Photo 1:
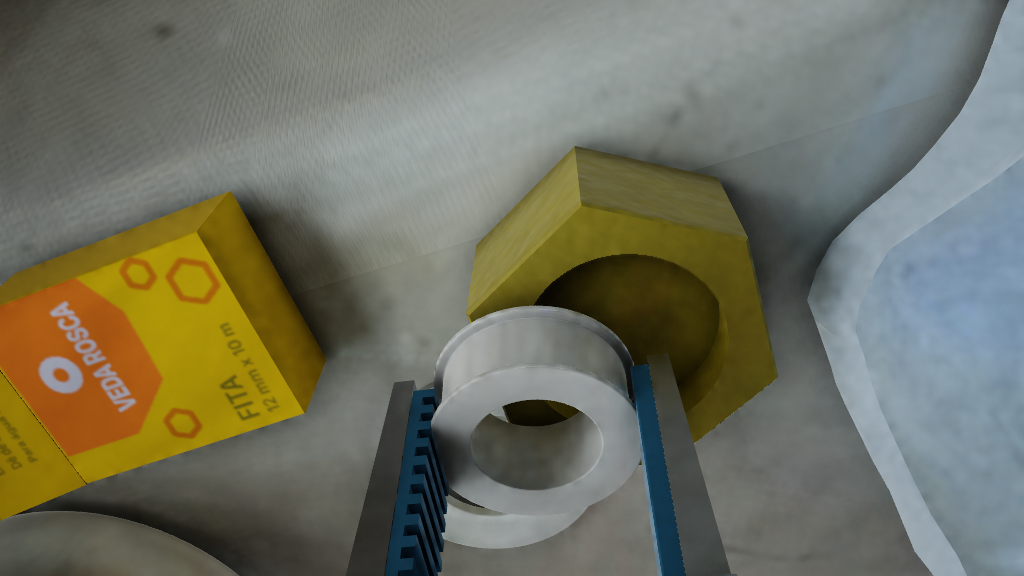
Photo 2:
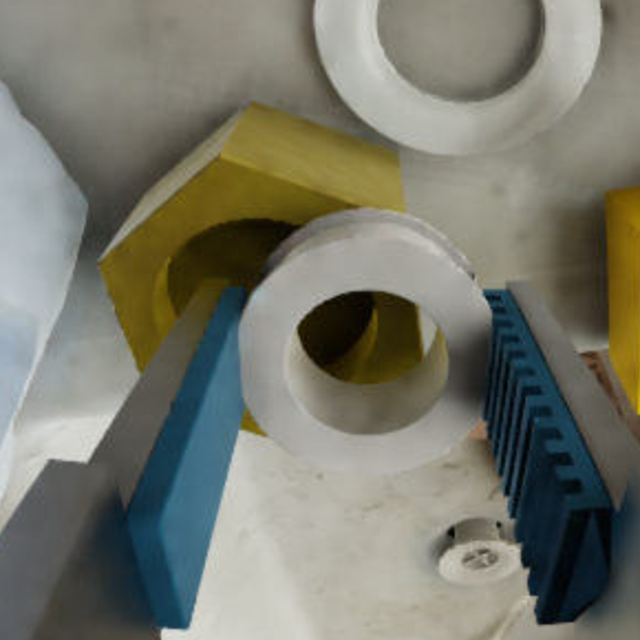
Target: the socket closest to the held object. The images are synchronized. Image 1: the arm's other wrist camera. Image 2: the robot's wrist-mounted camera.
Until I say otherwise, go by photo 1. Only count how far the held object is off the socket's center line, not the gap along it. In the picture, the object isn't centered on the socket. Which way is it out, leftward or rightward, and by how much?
Leftward, 17 mm

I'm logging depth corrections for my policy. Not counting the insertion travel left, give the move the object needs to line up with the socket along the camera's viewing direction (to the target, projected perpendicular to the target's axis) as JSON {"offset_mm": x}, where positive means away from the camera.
{"offset_mm": -4}

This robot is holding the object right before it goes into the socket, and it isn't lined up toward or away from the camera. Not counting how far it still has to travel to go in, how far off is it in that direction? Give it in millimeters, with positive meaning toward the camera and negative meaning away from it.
-4 mm

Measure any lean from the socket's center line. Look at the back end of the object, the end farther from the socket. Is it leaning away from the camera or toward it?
Away

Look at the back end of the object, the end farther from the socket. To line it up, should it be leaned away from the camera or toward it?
Toward it

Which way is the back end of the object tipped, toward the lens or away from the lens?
Away from the lens
